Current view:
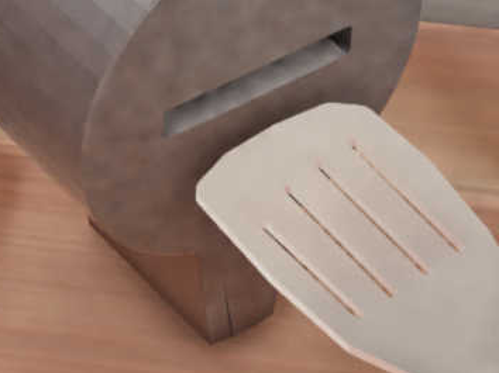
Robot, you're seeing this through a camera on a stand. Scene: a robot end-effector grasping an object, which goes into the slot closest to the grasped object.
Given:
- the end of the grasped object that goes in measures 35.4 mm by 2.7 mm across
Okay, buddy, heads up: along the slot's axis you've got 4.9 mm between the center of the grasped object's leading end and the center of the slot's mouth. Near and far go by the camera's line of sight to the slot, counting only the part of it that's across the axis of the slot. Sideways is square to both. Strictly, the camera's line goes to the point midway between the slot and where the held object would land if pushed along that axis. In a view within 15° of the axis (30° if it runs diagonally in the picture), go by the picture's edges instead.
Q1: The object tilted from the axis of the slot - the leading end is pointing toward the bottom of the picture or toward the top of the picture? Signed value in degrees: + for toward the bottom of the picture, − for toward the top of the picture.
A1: -2
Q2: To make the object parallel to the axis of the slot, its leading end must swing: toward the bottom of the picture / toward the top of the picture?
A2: Down
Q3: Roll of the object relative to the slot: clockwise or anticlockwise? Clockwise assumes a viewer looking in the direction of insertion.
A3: Anticlockwise
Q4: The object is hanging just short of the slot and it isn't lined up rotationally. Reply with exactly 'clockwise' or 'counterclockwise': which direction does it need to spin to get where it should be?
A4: clockwise
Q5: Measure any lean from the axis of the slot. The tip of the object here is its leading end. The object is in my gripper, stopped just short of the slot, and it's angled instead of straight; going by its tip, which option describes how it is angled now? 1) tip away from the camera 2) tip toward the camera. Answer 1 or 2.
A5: 2
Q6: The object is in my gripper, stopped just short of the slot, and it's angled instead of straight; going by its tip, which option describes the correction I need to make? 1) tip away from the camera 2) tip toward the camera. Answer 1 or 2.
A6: 1
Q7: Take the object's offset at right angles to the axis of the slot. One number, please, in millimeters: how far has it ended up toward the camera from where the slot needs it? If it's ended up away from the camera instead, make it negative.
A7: -4 mm
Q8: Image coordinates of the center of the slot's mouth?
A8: (258, 82)
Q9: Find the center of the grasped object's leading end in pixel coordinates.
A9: (262, 134)
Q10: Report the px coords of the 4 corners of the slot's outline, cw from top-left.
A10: (163, 112), (352, 24), (349, 54), (162, 141)
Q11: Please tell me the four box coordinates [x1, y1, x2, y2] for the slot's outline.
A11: [162, 24, 352, 141]
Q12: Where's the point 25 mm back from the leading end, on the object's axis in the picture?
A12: (356, 226)
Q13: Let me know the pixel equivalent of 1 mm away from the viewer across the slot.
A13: 3.5
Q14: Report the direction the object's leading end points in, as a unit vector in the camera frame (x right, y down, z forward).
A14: [-0.55, -0.58, 0.60]
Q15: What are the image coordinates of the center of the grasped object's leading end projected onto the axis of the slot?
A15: (276, 98)
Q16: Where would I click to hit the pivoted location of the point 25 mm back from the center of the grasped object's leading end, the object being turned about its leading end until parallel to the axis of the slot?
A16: (356, 220)
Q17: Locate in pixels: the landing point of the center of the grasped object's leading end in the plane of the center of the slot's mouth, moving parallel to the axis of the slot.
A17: (245, 118)
